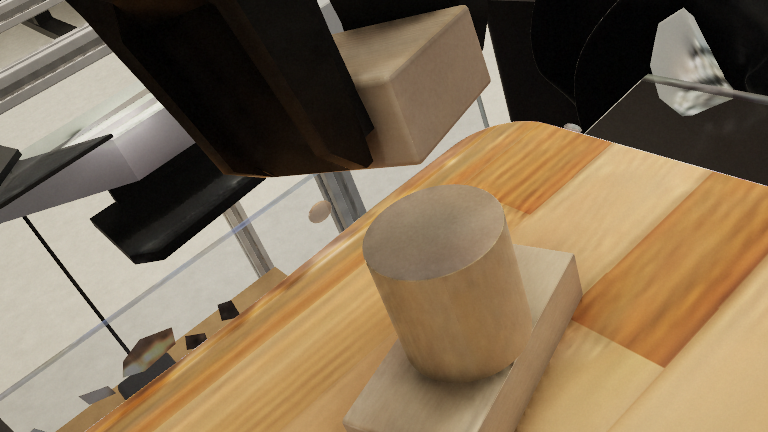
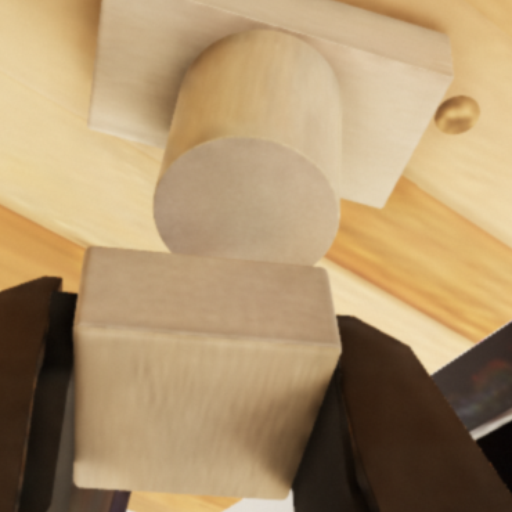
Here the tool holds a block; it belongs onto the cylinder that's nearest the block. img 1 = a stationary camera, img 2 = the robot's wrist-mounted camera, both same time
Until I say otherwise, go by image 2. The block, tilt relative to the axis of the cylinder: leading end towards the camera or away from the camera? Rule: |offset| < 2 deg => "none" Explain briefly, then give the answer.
Leading end at [194, 344]
10 mm back along its center line: [194, 399]
If it were straight, that would be at [184, 403]
The difference has a component of 4.7 px towards the camera
At about 4.64 px/mm, that's 4.7 / 4.64 = 1.0 mm
Its rear end leans asin(1.0 / 10) = 6° that way, so its leading end points away from the camera
So: Away
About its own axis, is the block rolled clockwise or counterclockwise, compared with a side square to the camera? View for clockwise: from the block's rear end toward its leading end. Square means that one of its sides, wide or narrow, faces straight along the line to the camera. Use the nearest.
Clockwise
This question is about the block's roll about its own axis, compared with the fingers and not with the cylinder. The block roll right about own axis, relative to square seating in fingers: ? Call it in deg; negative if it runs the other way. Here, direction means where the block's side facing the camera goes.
0
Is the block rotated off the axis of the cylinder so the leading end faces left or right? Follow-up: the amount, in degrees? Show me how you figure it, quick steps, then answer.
Leading end at [194, 344]
10 mm back along its center line: [194, 399]
If it were straight, that would be at [184, 403]
The difference has a component of 9.7 px right
At about 7.82 px/mm, that's 9.7 / 7.82 = 1.2 mm
Its rear end leans asin(1.2 / 10) = 7° that way, so its leading end points left
So: 7 deg left
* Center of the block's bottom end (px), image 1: [383, 130]
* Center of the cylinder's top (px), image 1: [431, 228]
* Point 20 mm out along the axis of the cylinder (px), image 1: [402, 147]
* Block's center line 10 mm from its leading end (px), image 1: [363, 77]
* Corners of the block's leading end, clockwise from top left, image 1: [269, 180], [354, 103], [493, 81], [422, 167]
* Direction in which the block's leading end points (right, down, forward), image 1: [0.34, 0.83, 0.44]
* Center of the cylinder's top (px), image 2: [244, 219]
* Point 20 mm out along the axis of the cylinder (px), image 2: [232, 311]
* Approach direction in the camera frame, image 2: [0.13, -0.80, 0.59]
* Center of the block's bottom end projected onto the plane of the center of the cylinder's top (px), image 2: [216, 216]
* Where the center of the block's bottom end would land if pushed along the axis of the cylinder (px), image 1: [424, 244]
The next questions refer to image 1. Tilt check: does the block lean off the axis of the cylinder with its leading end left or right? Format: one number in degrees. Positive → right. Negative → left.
1
